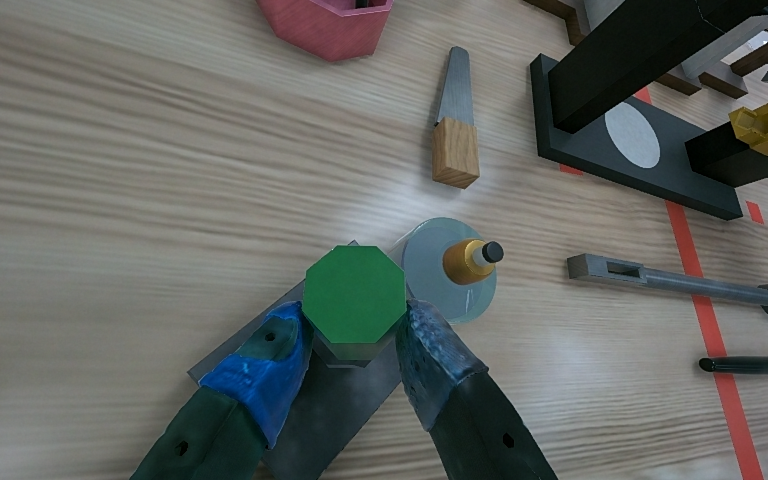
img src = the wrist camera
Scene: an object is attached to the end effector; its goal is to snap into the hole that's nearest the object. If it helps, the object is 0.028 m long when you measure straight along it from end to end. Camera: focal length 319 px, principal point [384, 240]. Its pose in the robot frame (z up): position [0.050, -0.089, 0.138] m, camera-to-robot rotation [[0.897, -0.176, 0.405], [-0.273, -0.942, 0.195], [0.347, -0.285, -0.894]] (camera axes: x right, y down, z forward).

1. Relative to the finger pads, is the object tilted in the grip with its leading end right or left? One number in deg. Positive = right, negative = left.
0
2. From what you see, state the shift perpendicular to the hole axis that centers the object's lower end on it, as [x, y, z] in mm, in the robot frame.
[0.0, -0.2, 0.0]
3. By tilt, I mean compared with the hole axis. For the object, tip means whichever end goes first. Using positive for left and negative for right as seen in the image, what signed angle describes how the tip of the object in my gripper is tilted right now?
-17°
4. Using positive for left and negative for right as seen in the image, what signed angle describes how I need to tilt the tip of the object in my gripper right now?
17°
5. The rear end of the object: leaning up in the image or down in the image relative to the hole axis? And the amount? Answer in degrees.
up, 10 deg
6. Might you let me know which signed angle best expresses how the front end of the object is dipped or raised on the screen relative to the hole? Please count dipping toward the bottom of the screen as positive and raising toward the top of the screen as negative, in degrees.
+10°
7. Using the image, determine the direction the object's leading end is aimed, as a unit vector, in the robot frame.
[0.22, -0.25, -0.94]
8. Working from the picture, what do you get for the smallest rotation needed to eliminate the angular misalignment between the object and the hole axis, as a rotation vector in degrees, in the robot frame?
[15, 13, 0]
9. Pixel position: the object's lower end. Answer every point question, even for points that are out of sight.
[357, 319]
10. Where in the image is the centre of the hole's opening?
[349, 321]
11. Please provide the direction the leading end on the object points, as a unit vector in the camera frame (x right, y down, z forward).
[-0.06, 0.47, 0.88]
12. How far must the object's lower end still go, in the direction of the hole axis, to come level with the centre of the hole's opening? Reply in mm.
Unclear when looking along the axis: roughly 5 to 17 mm. A side view would help.
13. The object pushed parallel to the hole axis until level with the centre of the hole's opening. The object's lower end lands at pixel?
[349, 321]
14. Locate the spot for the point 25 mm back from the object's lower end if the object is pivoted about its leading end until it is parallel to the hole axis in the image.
[385, 313]
